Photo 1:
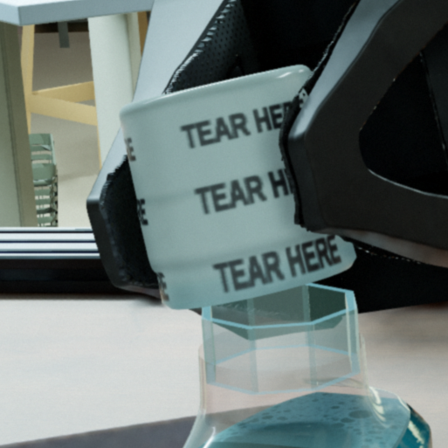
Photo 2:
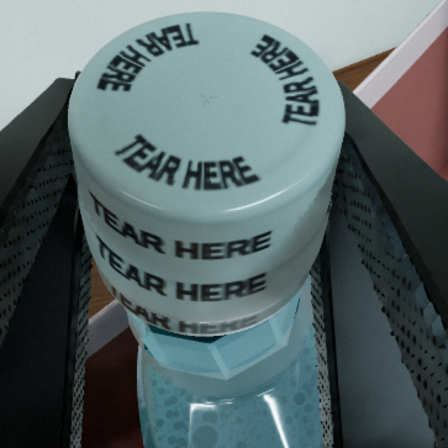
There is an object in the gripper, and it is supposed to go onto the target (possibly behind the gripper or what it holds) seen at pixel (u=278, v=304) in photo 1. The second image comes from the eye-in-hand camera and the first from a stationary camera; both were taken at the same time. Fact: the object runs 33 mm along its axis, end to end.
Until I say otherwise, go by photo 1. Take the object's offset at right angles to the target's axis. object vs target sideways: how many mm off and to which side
3 mm, left

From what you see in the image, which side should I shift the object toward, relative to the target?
The right

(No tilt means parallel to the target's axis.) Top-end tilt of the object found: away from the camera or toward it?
The top end is tilted 10° away from the camera.

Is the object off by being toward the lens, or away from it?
Toward the lens, 3 mm.

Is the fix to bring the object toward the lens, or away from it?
Away from the lens, 3 mm.

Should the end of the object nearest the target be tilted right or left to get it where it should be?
left

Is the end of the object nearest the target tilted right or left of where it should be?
right
